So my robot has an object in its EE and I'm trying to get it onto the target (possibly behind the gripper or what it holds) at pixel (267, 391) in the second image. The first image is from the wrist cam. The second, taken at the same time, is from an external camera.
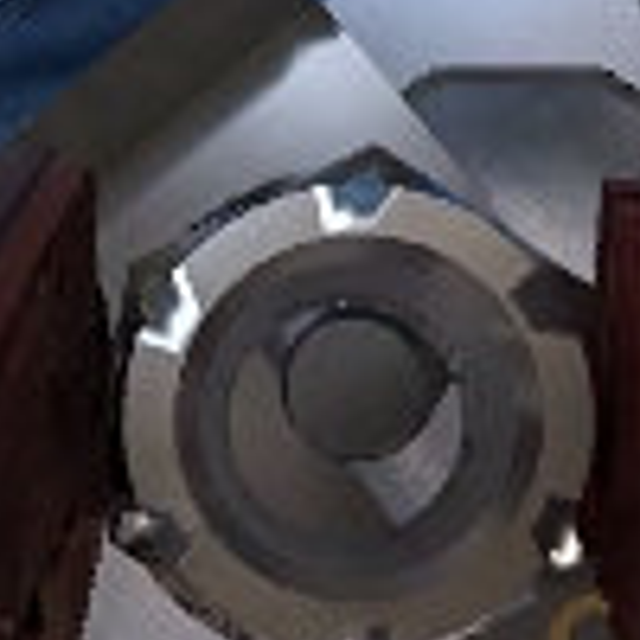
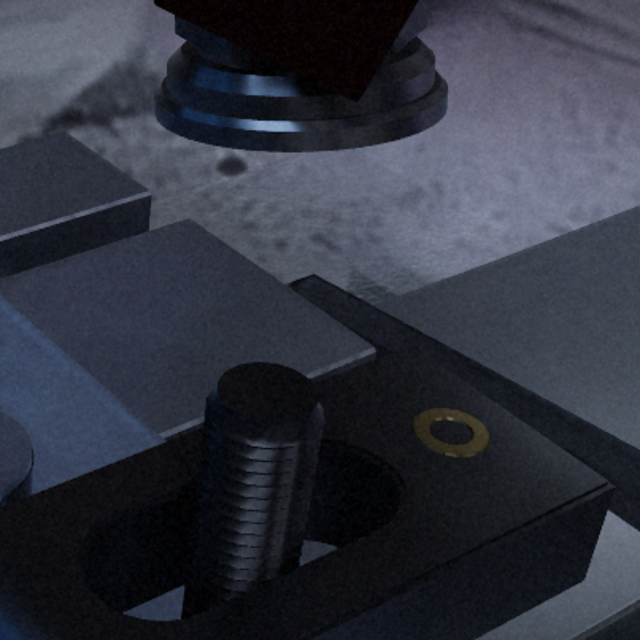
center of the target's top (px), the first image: (353, 387)
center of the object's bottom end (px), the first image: (345, 421)
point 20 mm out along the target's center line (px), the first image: (322, 407)
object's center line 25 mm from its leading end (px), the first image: (359, 418)
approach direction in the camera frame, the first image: [0.16, -0.01, 0.99]
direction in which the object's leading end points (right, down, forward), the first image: [0.01, 0.10, 1.00]
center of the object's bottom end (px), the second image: (298, 106)
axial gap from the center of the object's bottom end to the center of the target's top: 36.6 mm
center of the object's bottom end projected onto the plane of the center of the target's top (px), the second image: (261, 372)
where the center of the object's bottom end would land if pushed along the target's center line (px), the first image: (395, 380)

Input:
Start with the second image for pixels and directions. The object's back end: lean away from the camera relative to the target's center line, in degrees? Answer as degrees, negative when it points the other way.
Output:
8.0

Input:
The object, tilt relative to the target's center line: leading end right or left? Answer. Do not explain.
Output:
right

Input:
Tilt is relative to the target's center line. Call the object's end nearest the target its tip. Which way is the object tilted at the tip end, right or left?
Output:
Right

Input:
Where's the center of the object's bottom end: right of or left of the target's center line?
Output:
left

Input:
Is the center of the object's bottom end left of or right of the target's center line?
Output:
left

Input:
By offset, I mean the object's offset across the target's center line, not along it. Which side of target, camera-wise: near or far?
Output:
Far.

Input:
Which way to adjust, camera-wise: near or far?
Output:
Near.
